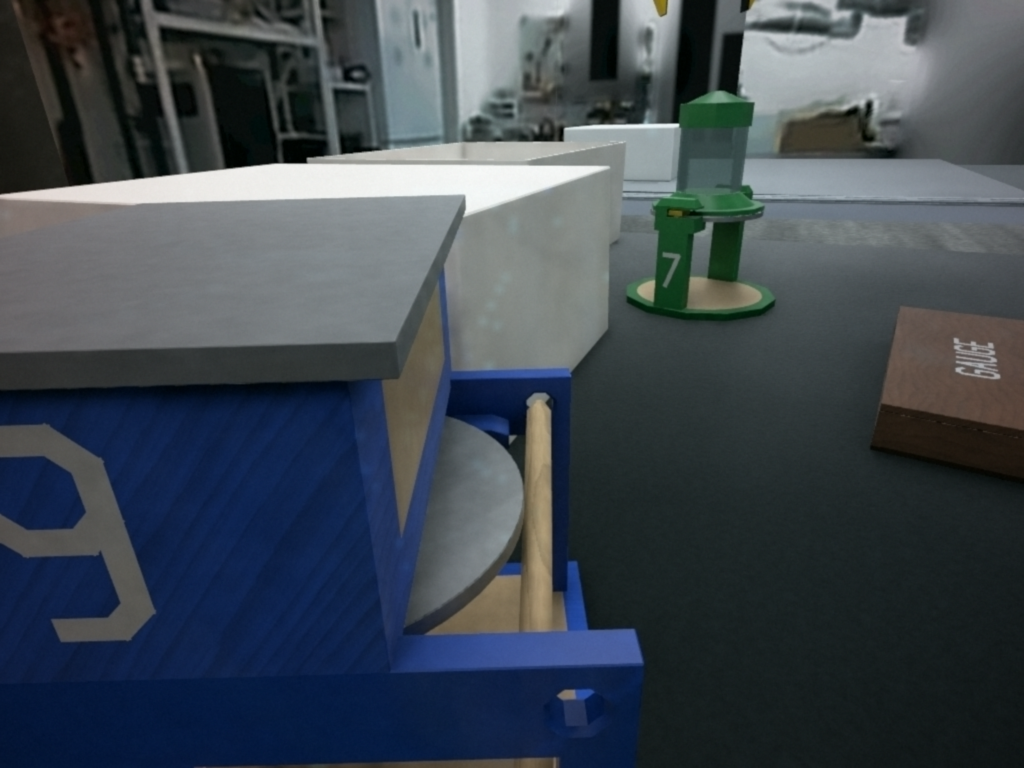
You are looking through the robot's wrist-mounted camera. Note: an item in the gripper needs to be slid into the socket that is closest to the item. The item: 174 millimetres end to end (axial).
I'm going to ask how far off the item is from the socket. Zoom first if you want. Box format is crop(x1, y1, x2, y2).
crop(470, 380, 580, 490)
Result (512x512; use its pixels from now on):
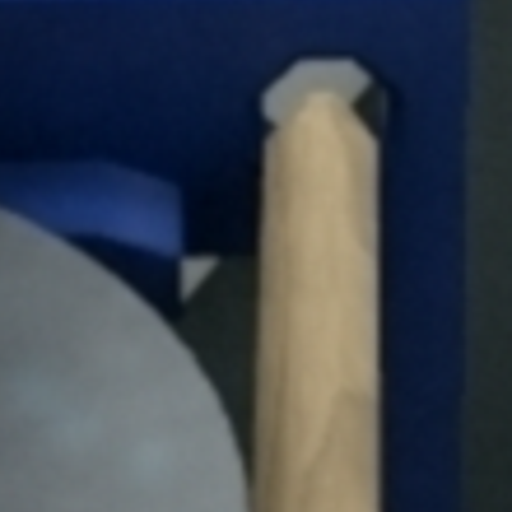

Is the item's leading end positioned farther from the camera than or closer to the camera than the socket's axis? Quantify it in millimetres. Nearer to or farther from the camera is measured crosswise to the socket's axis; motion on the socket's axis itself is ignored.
2.8 mm closer

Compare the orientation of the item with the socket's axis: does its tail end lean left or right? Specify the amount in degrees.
5.0 deg left

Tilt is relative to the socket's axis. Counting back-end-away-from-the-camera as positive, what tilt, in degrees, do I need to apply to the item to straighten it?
-13.9 degrees

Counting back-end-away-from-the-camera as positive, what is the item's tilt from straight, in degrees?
13.9 degrees
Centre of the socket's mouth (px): x=326, y=123
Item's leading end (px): x=321, y=106
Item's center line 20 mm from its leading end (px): x=319, y=294
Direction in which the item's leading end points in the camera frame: [0.04, -0.63, 0.78]
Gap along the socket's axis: 2.6 mm
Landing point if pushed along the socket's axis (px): x=320, y=91
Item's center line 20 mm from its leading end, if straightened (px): x=337, y=236
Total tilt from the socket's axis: 14.8 deg
